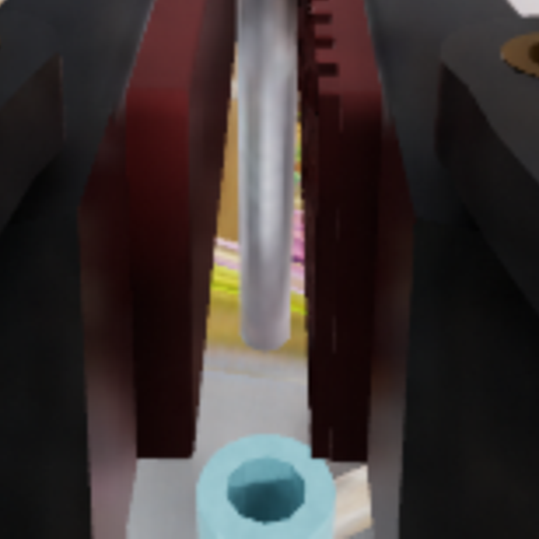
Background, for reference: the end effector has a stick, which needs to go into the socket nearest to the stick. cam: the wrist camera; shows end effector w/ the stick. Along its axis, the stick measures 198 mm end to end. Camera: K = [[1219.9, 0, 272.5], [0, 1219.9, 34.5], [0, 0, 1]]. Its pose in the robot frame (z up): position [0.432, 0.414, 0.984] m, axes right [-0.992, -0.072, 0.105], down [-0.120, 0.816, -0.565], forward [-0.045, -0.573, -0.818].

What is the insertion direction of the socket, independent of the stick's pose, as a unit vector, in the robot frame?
[-0.12, 0.39, -0.91]
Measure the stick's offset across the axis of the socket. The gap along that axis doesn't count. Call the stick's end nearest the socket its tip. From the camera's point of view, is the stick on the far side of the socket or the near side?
The far side
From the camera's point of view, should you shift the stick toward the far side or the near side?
The near side
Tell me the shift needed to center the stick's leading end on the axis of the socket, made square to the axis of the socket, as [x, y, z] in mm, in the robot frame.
[-0.3, 4.8, 2.1]
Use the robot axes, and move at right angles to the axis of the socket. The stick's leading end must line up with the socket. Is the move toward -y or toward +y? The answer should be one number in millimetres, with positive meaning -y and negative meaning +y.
-5
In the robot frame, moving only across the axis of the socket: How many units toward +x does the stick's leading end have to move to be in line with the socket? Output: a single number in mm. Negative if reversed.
0
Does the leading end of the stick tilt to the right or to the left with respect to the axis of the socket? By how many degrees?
0°
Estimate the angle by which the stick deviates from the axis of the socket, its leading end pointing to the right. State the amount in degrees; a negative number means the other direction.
0
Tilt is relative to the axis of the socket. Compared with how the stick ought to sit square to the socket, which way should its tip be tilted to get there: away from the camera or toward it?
Toward it
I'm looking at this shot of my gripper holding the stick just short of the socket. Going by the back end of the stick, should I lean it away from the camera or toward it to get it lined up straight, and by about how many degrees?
Away from the camera, 8°
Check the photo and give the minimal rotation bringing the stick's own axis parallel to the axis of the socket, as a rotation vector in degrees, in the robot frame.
[8, 1, -1]
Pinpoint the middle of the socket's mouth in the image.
[266, 489]
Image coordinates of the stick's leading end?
[265, 331]
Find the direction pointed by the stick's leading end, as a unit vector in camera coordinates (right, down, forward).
[-0.01, 0.76, 0.64]
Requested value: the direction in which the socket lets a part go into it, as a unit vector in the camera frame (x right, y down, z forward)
[0.00, 0.85, 0.53]
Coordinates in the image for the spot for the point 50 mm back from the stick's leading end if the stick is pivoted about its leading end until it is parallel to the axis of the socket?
[264, 22]
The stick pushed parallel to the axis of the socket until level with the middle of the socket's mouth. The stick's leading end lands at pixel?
[265, 459]
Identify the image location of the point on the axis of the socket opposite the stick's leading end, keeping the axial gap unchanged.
[266, 359]
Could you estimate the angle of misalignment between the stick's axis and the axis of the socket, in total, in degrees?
8°
